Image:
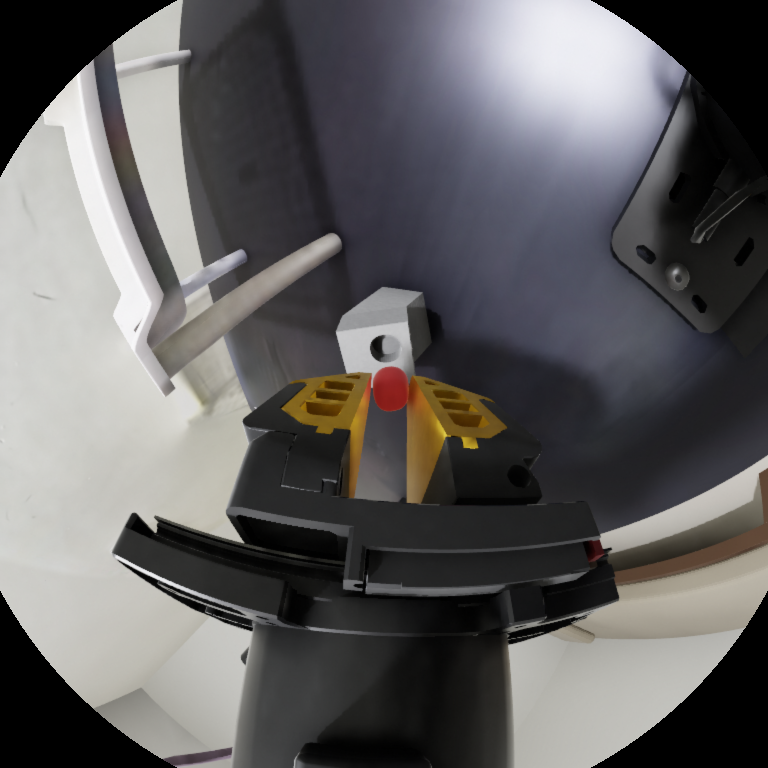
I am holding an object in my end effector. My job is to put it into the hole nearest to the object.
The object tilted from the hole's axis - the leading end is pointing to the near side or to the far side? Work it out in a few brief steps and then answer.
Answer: Leading end at (390, 382)
10 mm back along its center line: (390, 391)
If it were straight, that would be at (390, 395)
The difference has a component of 3.7 px to the near side
At about 1.9 px/mm, that's 3.7 / 1.9 = 1.9 mm
Its rear end leans asin(1.9 / 10) = 11° that way, so its leading end points to the far side
So: far side
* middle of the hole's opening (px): (385, 348)
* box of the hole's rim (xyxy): [370, 334, 401, 362]
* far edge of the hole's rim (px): (385, 362)
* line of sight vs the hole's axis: 28°
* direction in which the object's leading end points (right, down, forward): [0.01, -0.39, 0.92]
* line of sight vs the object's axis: 23°
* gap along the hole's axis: 33.7 mm
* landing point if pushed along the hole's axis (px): (391, 348)
